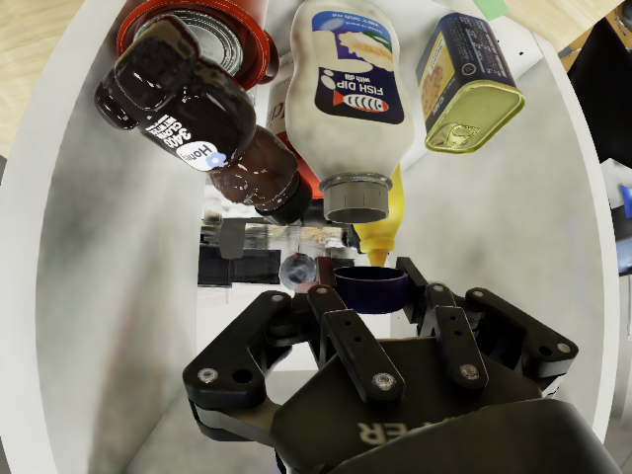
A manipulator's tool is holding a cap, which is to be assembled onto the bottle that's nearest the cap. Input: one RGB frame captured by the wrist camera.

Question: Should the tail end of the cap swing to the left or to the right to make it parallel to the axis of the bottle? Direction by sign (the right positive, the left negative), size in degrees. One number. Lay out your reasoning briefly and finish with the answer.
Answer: Leading end at (368, 271)
10 mm back along its center line: (367, 290)
If it were straight, that would be at (368, 291)
The difference has a component of 1.0 px to the left
At about 1.92 px/mm, that's 1.0 / 1.92 = 0.5 mm
Its tail end leans asin(0.5 / 10) = 3° that way, so its leading end points to the right
Final answer: 3

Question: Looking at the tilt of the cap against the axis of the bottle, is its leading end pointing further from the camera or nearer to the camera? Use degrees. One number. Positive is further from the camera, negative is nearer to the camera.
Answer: -15

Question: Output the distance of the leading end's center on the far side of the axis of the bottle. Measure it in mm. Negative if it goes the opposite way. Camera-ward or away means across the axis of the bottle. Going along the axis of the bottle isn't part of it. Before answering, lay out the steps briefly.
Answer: Leading end at (368, 271), bottle at (356, 216)
Gap along the axis ≈ 29.4 mm
Pushed straight on, it lands at (367, 216)
Its miss has a component of 0.0 px nearer to the camera
Scale that way ≈ 0.47 px/mm
Offset = 0.0 / 0.47 = 0.0 mm
Final answer: 0.0
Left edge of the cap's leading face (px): (329, 270)
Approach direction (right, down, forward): [0.01, -0.98, 0.19]
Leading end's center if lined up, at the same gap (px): (357, 271)
